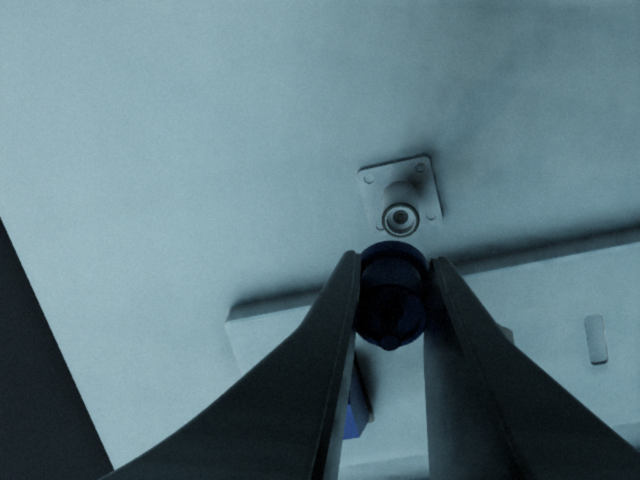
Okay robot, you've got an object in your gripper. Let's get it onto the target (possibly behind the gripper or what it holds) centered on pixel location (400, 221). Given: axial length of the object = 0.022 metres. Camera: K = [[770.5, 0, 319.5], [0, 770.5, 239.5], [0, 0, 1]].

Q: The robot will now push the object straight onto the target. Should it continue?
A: Not yet. Tilt the object's back end 6° towards the camera, pivoting on its leading end. Shift the object 2 mm right. Then guide it straight on.
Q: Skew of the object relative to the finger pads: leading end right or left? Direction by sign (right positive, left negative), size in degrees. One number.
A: 1
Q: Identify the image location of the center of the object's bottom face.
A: (391, 272)
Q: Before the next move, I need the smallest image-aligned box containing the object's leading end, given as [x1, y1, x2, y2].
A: [353, 238, 429, 303]
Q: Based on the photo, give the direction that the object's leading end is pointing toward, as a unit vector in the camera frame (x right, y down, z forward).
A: [0.09, -0.49, 0.87]
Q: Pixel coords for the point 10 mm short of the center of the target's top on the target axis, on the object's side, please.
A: (400, 239)
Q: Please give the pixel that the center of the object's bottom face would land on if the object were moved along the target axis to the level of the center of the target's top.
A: (392, 220)
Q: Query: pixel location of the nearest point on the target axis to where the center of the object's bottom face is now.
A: (401, 272)
